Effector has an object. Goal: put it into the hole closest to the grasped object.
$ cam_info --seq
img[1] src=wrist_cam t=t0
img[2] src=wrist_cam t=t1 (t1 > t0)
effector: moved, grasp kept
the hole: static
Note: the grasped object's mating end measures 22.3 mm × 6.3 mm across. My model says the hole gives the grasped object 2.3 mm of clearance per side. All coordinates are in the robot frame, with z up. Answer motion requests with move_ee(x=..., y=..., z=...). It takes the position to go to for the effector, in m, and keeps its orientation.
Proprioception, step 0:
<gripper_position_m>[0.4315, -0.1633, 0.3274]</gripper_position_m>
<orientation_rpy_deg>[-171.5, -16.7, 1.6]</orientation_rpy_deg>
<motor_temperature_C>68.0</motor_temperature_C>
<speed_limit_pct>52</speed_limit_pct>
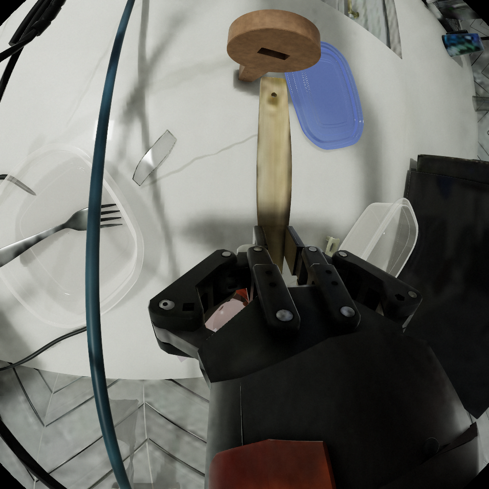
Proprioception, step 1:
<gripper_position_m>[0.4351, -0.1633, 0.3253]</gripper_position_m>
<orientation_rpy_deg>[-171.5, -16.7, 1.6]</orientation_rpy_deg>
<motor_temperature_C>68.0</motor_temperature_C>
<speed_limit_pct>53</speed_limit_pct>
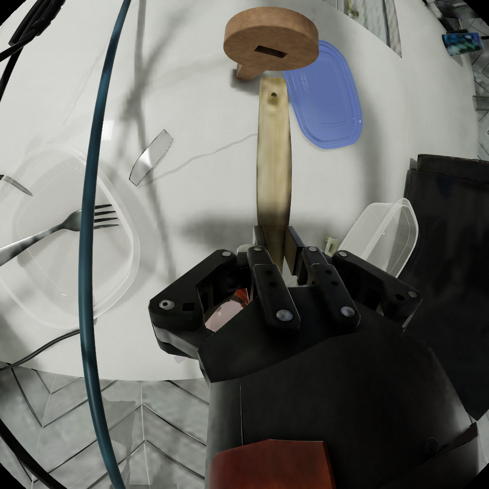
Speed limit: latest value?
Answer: 53%
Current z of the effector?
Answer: 0.3253 m
